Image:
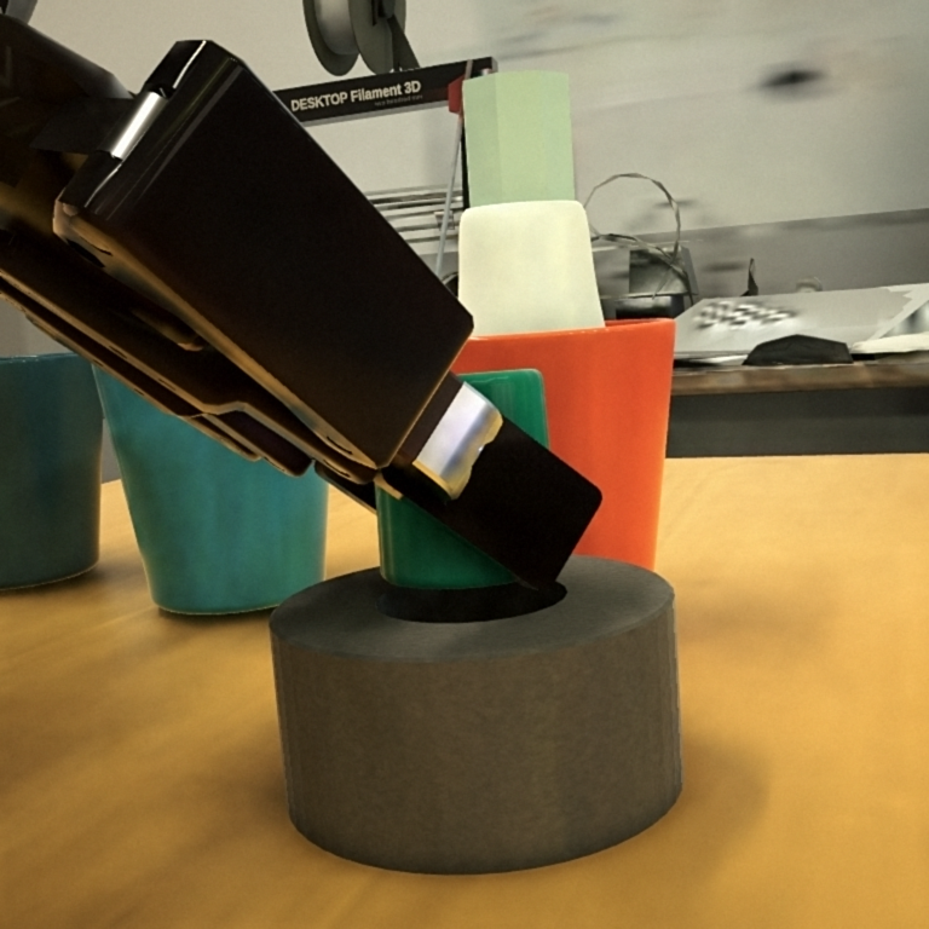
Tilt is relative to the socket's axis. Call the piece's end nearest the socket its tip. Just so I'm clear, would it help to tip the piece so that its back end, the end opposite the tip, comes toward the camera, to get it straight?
Yes

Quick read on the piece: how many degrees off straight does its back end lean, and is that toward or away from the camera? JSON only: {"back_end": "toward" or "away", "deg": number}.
{"back_end": "away", "deg": 3}
